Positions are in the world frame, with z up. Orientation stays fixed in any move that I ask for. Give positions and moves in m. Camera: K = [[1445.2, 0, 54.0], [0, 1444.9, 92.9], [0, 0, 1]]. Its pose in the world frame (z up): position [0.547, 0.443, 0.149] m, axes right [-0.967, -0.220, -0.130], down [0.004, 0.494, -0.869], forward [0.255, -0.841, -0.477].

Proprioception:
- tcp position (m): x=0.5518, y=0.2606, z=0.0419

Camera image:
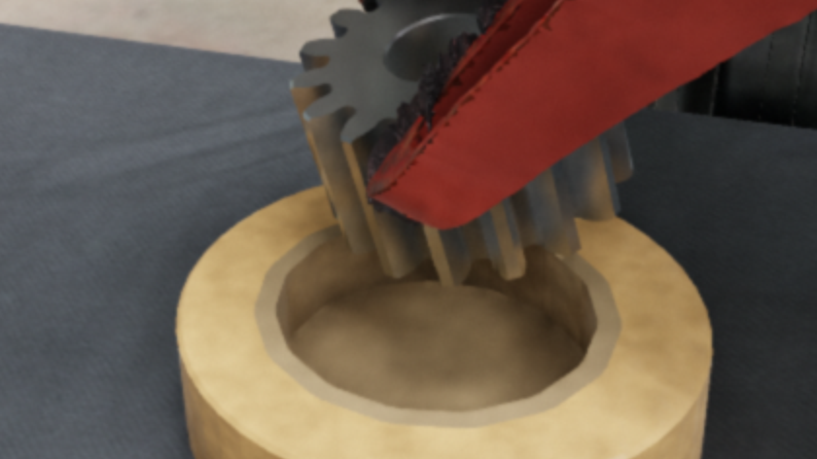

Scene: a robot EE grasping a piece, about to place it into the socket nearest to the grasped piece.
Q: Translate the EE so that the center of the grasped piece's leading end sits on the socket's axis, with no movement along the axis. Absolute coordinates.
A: x=0.5583, y=0.2765, z=0.0419
